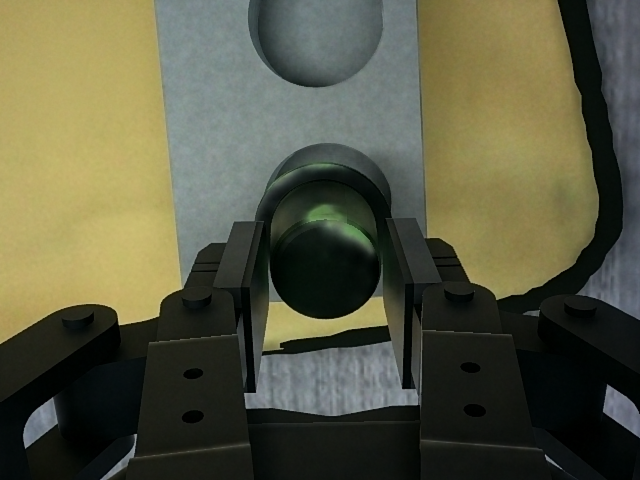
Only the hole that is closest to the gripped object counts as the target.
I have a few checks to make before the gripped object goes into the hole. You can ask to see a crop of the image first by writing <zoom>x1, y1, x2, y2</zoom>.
<zoom>170, 100, 430, 360</zoom>
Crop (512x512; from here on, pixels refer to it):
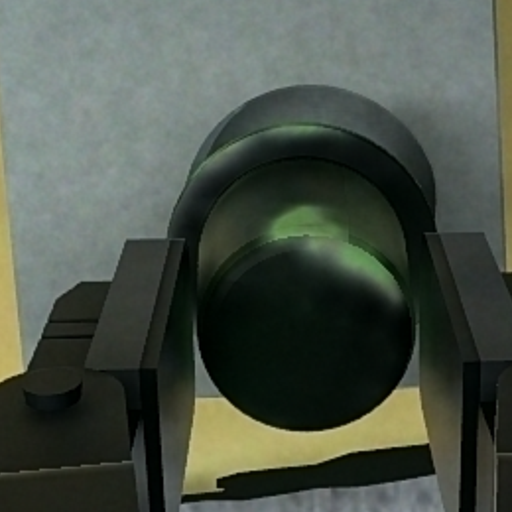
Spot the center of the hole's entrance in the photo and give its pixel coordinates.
(310, 214)
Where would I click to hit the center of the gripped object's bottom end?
(302, 254)
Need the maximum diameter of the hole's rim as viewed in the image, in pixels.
258 px
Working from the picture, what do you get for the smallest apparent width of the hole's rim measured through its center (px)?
254 px
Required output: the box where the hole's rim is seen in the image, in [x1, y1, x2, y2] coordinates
[182, 84, 440, 341]
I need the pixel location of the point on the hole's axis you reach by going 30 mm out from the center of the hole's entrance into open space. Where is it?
(296, 244)
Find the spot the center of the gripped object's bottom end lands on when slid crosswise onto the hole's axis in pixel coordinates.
(300, 235)
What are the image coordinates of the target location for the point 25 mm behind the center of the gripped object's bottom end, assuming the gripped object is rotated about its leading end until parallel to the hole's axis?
(287, 288)
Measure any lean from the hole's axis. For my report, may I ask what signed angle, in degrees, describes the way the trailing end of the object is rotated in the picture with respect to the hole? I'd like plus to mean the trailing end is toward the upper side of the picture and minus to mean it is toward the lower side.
-9.6°
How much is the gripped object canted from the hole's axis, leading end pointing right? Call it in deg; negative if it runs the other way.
-4.6
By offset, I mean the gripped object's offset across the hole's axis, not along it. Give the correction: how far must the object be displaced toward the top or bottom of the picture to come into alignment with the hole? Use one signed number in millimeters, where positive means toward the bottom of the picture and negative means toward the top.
-2.4 mm
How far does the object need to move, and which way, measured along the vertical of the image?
2.4 mm toward the top
